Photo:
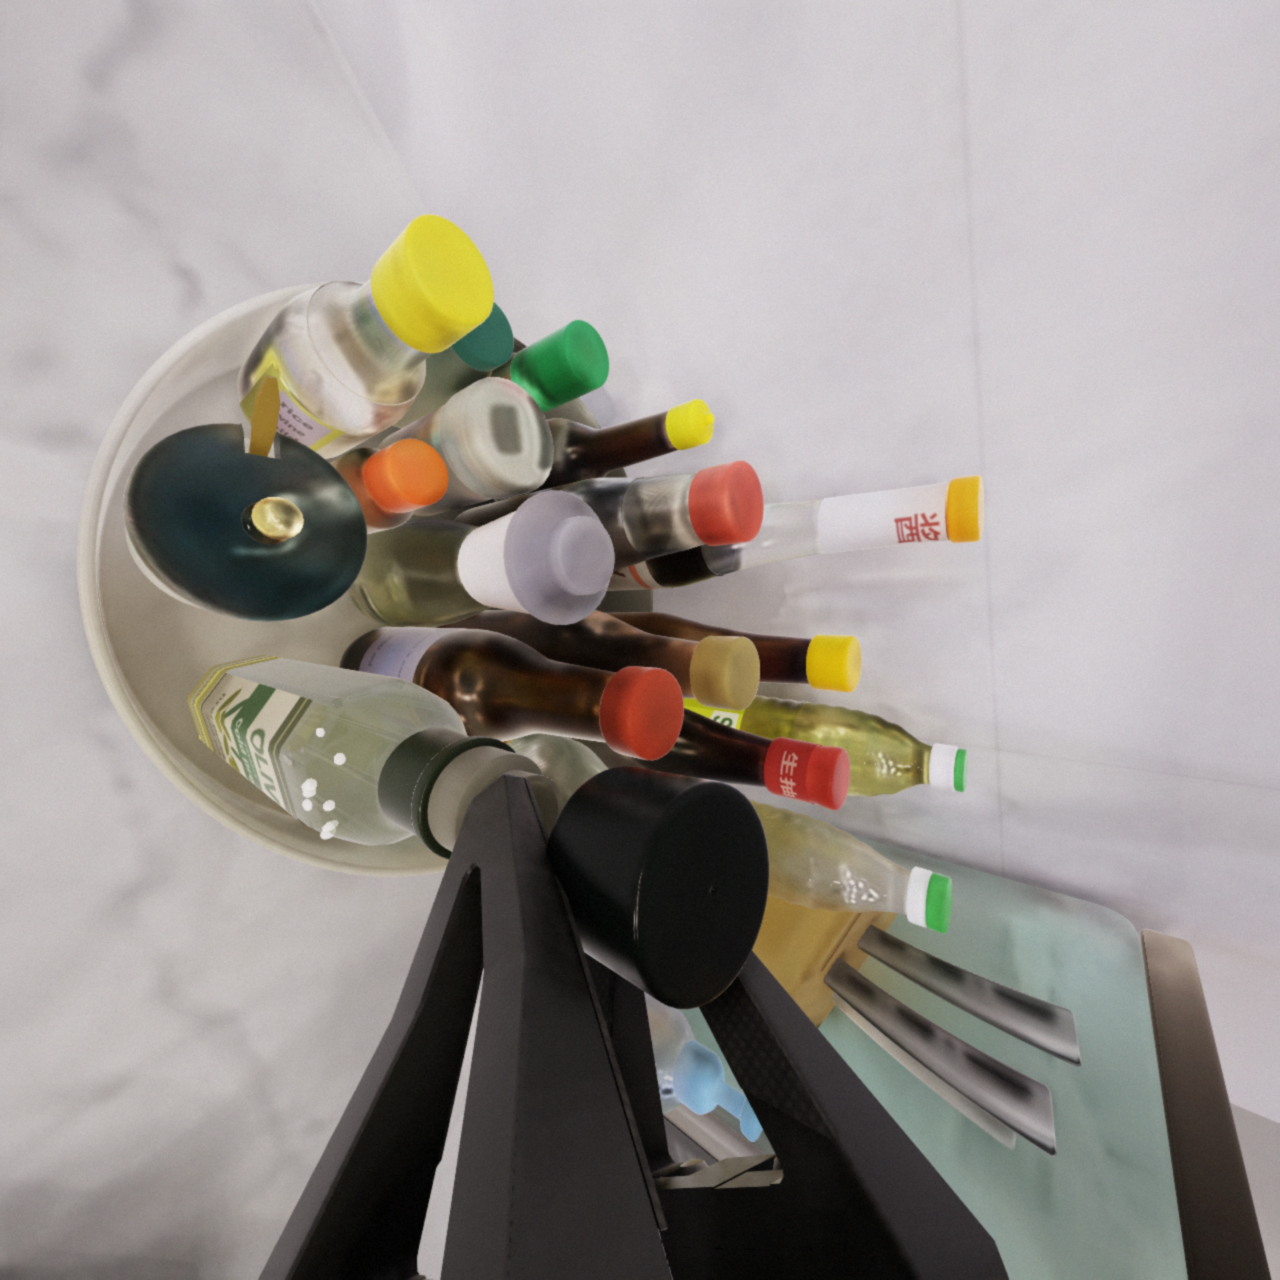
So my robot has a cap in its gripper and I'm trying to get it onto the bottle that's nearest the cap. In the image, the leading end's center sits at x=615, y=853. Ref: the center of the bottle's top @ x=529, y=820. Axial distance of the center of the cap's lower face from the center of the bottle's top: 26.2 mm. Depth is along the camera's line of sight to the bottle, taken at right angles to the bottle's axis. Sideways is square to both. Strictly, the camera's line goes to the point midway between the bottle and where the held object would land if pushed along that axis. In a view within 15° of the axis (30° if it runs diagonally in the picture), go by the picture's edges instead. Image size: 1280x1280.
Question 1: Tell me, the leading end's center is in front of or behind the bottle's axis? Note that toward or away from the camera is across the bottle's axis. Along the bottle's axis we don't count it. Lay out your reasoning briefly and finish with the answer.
Leading end at x=615, y=853, bottle at x=529, y=820
Gap along the axis ≈ 26.2 mm
Pushed straight on, it lands at x=525, y=815
Its miss has a component of 6.2 px toward the viewer
Scale that way ≈ 3.5 px/mm
Offset = 6.2 / 3.5 = 1.8 mm
Final answer: in front
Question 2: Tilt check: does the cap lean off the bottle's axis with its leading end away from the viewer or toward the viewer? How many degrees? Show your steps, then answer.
Leading end at x=615, y=853
20 mm back along its center line: x=702, y=886
If it were straight, that would be at x=712, y=895
The difference has a component of 10.7 px toward the viewer
At about 3.25 px/mm, that's 10.7 / 3.25 = 3.3 mm
Its rear end leans asin(3.3 / 20) = 9° that way, so its leading end points away from the viewer
Final answer: 9° away
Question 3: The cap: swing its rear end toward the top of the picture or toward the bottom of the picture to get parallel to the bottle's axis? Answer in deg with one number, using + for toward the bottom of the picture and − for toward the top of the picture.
+1
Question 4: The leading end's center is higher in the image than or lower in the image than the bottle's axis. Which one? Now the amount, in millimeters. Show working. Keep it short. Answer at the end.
Leading end at x=615, y=853, bottle at x=529, y=820
Gap along the axis ≈ 26.2 mm
Pushed straight on, it lands at x=525, y=815
Its miss has a component of 3.1 px toward the top of the picture
Scale that way ≈ 5.1 px/mm
Offset = 3.1 / 5.1 = 0.6 mm
Final answer: 0.6 mm higher
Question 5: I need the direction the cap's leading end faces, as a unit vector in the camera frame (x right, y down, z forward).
[-0.67, 0.08, 0.73]
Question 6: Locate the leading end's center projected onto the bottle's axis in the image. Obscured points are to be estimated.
x=620, y=859
